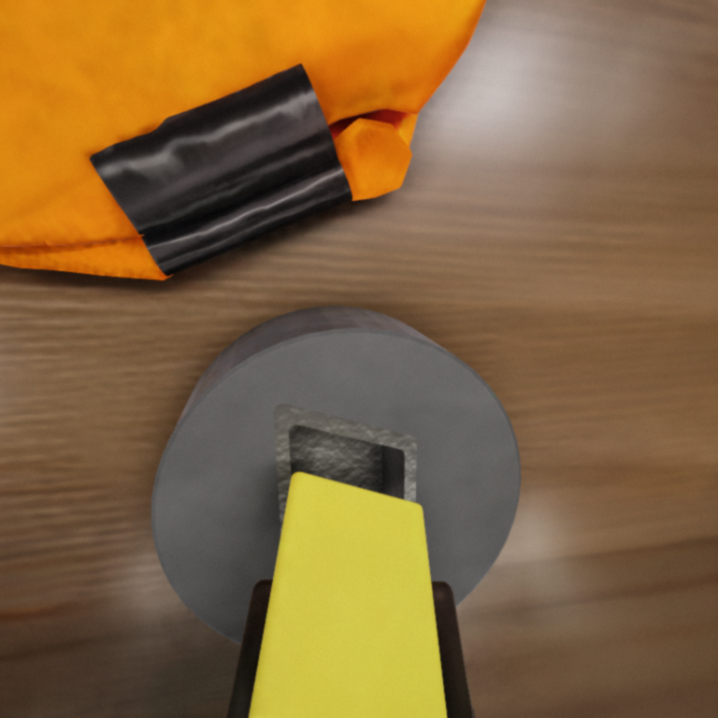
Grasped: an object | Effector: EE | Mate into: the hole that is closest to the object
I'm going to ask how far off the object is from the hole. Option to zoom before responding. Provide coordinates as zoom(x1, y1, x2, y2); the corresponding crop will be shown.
zoom(170, 298, 590, 718)
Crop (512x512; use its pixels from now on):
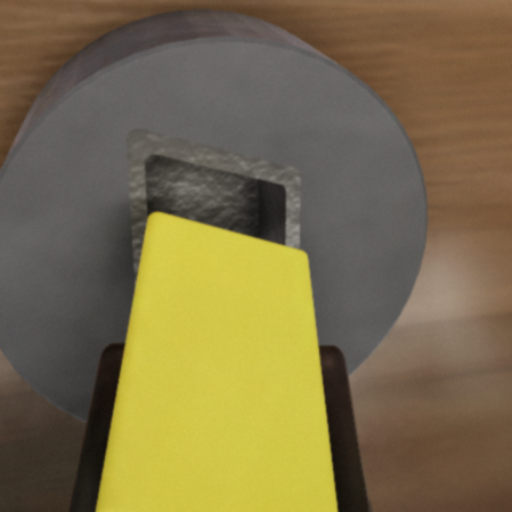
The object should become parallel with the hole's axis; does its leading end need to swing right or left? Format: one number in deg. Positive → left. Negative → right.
16
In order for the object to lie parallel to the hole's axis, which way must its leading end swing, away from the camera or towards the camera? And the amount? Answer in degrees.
Away, 17°
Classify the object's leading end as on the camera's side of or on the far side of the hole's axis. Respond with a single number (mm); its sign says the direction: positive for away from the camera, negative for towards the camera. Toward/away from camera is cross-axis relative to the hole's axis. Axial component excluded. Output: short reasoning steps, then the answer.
Leading end at (229, 299), hole at (220, 260)
Gap along the axis ≈ 12.6 mm
Pushed straight in, it lands at (217, 260)
Its miss has a component of 1.2 px towards the camera
Scale that way ≈ 4.14 px/mm
Offset = 1.2 / 4.14 = 0.3 mm
So: -0.3
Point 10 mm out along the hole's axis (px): (229, 291)
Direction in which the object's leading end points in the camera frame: [0.02, -0.57, 0.82]
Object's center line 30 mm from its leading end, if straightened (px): (271, 445)
